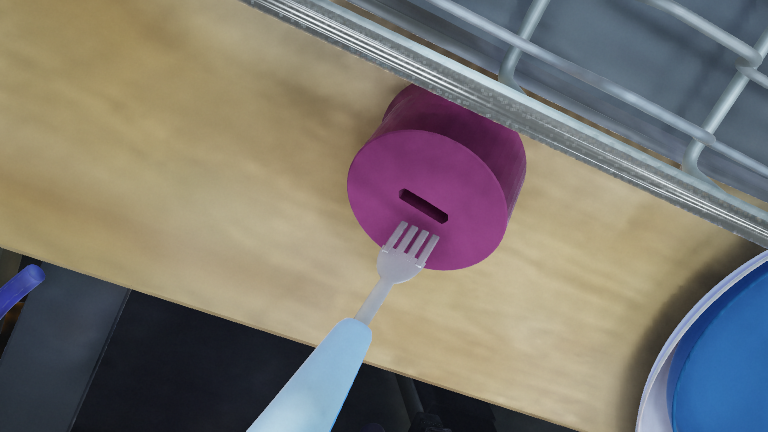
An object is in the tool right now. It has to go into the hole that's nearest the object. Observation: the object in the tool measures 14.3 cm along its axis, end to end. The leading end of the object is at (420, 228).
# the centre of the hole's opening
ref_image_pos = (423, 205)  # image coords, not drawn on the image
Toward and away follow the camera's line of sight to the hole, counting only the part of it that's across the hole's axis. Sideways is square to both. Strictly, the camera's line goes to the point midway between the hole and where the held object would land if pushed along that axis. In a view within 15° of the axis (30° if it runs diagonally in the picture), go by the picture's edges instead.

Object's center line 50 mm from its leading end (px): (366, 314)
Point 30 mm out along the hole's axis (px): (397, 250)
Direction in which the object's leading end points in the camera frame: [0.43, -0.60, 0.67]
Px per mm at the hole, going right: 2.4
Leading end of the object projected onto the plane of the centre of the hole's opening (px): (422, 225)
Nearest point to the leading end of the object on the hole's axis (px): (421, 209)

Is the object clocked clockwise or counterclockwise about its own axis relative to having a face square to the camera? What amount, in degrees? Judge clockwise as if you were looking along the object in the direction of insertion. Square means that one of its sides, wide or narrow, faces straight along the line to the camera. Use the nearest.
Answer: Counterclockwise, 13°

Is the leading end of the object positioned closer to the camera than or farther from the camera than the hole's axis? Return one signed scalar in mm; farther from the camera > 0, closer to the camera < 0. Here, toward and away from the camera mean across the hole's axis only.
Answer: +9.6

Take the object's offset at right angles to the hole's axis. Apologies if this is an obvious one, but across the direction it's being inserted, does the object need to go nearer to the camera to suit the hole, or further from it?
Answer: nearer

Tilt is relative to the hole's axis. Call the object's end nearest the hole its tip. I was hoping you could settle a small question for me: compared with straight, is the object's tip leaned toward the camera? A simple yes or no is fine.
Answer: Yes

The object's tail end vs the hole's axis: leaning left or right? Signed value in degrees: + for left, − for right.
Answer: +2

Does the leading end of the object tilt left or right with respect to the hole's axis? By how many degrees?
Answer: Right, 2°
